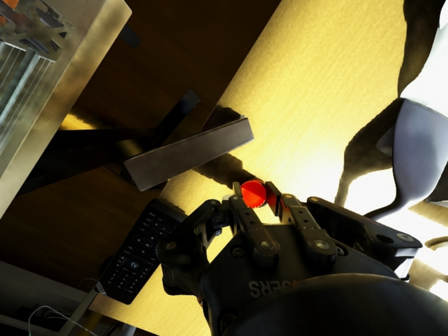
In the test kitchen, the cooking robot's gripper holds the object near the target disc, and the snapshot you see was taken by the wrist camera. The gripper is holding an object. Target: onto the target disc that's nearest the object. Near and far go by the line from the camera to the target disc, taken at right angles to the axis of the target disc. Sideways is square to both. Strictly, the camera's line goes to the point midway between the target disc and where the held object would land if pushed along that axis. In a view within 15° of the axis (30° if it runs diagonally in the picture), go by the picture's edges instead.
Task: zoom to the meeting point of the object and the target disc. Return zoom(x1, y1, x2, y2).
zoom(190, 160, 290, 260)
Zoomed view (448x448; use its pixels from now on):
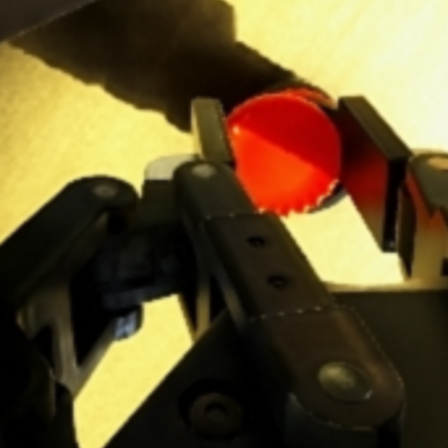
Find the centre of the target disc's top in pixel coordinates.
(305, 161)
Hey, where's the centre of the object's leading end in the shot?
(274, 151)
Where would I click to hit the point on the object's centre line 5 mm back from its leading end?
(278, 158)
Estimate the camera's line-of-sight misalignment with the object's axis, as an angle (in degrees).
24°
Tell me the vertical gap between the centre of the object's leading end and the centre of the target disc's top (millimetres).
2.6 mm
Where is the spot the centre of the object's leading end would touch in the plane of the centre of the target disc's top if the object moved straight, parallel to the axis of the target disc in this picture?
(272, 146)
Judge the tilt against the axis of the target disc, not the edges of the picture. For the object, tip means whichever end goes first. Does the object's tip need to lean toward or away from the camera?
It needs to lean toward the camera.
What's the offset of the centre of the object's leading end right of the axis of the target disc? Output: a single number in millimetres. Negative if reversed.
-5.7
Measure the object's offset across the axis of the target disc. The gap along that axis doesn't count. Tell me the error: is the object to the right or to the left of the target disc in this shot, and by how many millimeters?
To the left, 5.7 millimeters
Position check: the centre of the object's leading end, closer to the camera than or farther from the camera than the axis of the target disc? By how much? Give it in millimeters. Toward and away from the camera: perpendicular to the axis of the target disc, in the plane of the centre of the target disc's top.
closer, 8.0 mm
